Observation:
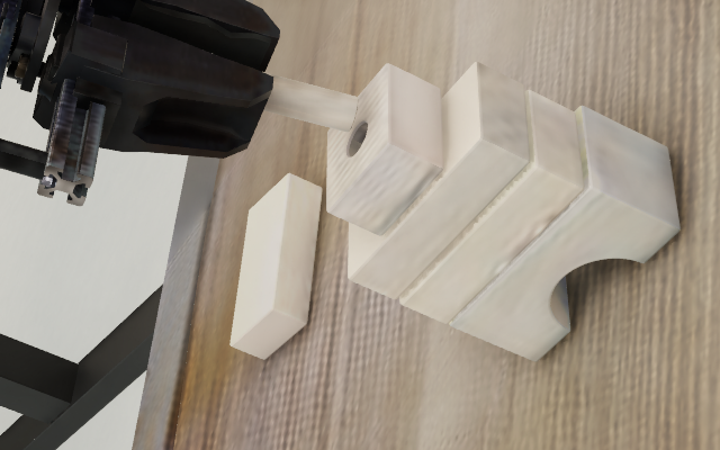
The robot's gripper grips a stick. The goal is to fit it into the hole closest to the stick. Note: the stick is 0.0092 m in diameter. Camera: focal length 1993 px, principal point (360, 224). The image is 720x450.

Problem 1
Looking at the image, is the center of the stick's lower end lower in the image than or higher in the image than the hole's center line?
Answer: Higher

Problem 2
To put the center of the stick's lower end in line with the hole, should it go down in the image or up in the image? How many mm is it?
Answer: 5 mm down

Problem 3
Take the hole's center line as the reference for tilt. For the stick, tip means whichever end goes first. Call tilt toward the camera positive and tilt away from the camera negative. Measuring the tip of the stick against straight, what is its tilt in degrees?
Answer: +10°

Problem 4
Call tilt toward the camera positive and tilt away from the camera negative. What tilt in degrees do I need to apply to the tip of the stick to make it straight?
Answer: -10°

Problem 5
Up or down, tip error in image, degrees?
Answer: Up 10°
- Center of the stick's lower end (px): (353, 114)
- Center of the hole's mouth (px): (356, 138)
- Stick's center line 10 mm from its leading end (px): (314, 104)
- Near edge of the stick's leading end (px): (356, 116)
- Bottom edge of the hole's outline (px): (347, 156)
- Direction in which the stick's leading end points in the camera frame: [0.95, 0.24, 0.20]
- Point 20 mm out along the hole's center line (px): (287, 106)
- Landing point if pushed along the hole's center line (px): (364, 120)
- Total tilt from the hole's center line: 15 degrees
